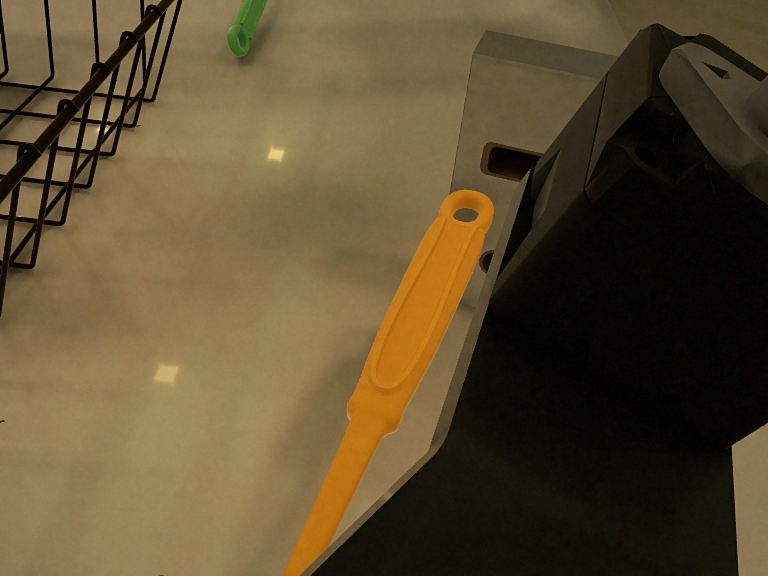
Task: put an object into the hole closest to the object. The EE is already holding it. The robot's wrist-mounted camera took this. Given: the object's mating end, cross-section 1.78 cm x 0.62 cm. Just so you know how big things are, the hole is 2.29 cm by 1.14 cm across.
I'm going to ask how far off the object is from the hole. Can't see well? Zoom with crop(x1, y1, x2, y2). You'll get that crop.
crop(360, 100, 600, 340)
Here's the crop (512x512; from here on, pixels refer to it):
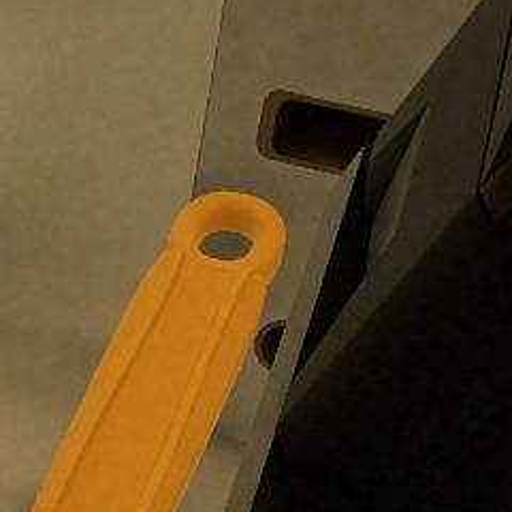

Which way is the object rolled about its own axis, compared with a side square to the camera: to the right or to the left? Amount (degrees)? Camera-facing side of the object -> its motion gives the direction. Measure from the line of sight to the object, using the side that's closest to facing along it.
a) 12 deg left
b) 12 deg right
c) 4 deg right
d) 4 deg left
a

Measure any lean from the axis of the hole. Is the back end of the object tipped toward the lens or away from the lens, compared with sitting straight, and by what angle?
Away from the lens, 2°

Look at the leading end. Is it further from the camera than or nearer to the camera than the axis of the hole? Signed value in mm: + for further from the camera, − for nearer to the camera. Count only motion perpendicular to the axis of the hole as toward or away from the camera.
3.2

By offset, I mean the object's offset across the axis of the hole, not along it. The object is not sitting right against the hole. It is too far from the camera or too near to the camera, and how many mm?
Too far from the camera, by 3.2 mm.

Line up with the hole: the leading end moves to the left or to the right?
right

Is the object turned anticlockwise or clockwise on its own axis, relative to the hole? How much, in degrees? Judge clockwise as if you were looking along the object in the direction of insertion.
0 deg

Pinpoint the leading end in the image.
[244, 205]

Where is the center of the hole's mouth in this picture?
[338, 139]

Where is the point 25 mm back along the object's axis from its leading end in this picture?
[204, 292]

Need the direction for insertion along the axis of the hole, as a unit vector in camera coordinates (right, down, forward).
[0.30, -0.60, 0.74]

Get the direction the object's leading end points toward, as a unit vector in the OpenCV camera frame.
[0.33, -0.62, 0.71]

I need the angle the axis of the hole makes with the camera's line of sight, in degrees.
30

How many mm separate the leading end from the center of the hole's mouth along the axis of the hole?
24.8 mm

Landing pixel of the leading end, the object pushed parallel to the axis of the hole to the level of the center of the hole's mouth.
[273, 133]
